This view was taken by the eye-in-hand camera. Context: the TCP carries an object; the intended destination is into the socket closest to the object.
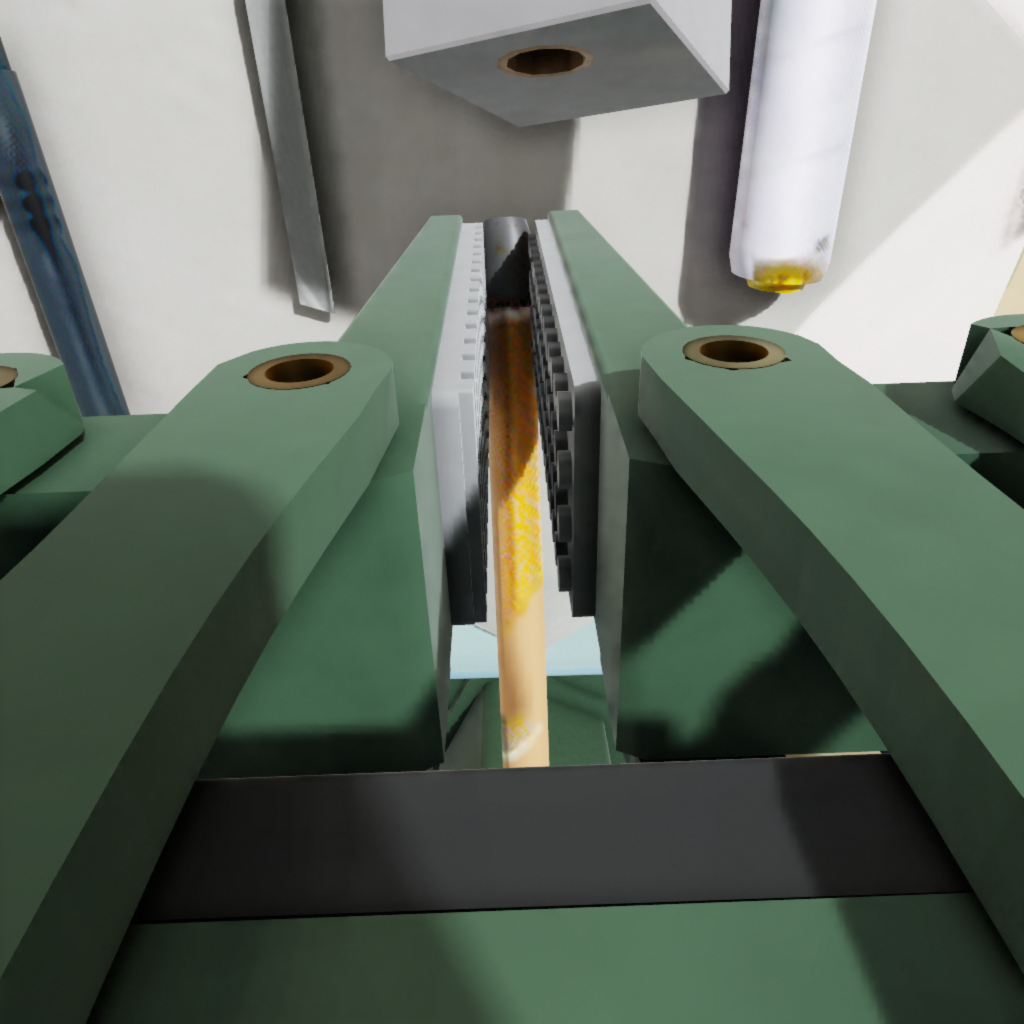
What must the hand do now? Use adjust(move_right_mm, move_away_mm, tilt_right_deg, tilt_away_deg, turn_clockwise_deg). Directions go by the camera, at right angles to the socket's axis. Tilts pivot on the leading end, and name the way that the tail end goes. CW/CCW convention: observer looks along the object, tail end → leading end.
adjust(6.5, -2.3, -1, 1, 0)
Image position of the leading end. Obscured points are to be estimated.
[504, 220]
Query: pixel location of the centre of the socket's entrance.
[545, 62]
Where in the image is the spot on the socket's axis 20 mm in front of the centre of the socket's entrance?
[547, 210]
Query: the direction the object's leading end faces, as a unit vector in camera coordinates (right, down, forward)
[-0.04, -0.98, -0.19]
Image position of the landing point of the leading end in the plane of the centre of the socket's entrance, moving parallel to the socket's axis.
[501, 69]
